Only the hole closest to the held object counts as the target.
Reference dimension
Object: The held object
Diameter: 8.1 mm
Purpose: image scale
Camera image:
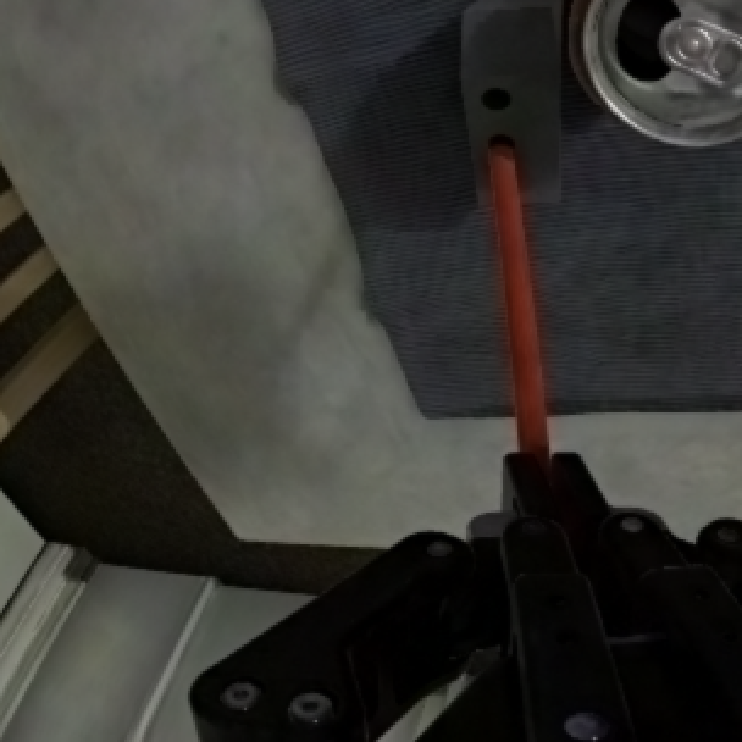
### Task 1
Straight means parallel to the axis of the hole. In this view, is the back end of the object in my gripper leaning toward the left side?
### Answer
No

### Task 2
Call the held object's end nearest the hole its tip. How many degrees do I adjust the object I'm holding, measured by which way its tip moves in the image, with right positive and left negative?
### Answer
5°

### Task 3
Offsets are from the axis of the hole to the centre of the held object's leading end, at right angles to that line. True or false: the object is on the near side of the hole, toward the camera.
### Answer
True

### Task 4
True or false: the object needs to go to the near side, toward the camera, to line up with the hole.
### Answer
False

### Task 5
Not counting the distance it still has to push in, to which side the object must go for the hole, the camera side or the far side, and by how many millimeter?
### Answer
To the far side, 4.4 mm.
